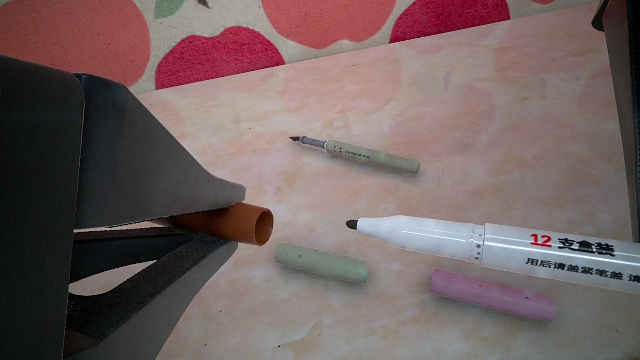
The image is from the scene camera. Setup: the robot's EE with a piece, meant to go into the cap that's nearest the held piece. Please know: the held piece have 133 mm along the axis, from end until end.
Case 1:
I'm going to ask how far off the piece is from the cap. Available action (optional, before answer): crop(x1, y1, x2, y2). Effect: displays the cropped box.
crop(210, 90, 480, 360)
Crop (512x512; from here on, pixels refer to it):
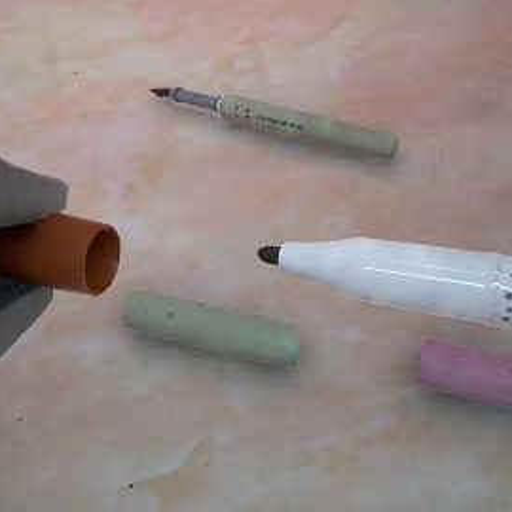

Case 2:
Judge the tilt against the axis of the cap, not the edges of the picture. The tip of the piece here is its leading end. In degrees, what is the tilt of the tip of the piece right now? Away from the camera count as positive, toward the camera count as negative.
-3°

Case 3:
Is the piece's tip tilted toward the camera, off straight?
Yes.

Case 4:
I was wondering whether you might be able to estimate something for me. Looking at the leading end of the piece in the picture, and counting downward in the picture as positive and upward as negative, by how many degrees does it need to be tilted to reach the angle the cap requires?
-2°

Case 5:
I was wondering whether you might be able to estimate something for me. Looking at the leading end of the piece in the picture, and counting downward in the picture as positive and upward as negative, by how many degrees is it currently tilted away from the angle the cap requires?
+2°

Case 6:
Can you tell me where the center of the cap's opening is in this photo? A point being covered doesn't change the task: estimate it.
(102, 260)

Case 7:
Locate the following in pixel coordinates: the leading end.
(257, 252)

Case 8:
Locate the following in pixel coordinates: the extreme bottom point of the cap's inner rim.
(95, 292)

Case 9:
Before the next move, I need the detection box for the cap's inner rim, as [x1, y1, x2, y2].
[84, 228, 119, 291]

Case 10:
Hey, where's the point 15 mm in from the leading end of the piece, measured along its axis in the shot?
(368, 269)

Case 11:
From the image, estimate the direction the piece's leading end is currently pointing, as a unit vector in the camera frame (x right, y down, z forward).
[-0.93, -0.11, 0.34]

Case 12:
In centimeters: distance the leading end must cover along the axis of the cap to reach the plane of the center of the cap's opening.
2.33 cm

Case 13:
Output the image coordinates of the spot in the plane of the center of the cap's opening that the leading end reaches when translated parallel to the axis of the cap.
(110, 225)

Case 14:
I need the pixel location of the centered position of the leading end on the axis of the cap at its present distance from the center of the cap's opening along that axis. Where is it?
(249, 291)

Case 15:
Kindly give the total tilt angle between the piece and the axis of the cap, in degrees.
4
